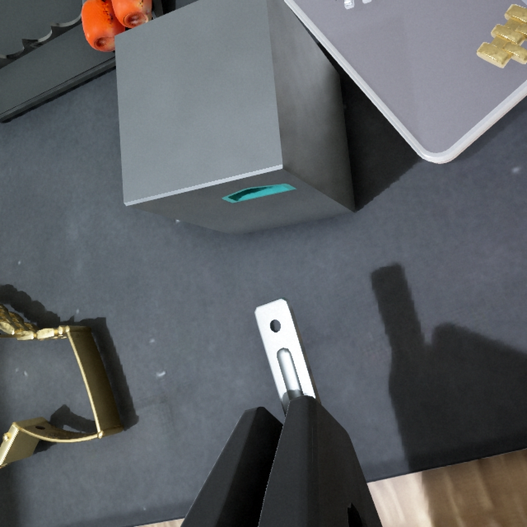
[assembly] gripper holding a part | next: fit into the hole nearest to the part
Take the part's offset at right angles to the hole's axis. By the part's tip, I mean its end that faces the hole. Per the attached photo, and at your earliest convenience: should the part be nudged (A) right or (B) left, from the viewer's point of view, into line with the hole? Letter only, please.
B
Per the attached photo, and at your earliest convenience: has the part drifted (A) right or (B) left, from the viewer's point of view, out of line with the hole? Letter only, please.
A
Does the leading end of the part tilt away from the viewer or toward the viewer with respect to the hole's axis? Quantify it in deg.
Away, 1°
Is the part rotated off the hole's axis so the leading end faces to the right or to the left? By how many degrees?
Left, 11°
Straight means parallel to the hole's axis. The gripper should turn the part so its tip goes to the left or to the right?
So the tip goes to the right.
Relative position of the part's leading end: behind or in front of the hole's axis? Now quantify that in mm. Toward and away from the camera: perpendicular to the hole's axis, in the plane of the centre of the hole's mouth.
In front, 1.8 mm
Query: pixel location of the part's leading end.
x=269, y=301
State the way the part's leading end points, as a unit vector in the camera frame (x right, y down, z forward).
[-0.29, -0.95, 0.16]
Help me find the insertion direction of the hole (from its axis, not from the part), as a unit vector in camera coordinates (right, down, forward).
[-0.09, -0.99, 0.14]
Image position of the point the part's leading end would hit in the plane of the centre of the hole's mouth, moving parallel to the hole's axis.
x=259, y=189
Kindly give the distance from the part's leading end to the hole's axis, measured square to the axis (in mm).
2.0 mm
